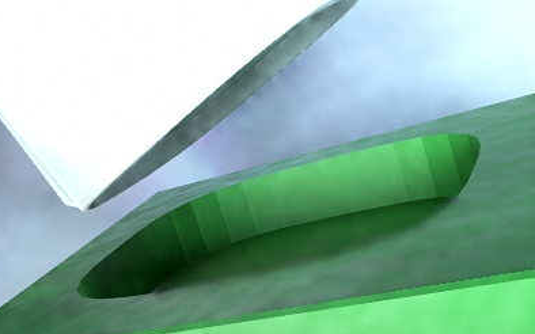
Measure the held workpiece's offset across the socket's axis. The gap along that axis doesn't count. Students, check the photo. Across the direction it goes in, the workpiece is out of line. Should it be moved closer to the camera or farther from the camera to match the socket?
Closer
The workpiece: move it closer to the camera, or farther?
Closer
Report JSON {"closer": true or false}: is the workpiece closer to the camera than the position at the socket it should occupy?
{"closer": false}
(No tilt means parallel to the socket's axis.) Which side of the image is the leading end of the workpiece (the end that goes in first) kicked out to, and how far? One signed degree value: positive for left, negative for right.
-20°
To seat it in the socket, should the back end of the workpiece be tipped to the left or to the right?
right
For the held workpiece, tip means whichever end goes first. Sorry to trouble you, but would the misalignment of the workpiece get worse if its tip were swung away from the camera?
No
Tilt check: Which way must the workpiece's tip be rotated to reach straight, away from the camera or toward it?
The tip must be rotated 10° away from the camera.
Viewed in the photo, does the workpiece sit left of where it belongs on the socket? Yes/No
Yes
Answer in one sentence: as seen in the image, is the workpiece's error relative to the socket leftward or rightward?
Its error is leftward.
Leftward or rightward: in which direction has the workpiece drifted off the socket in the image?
Leftward
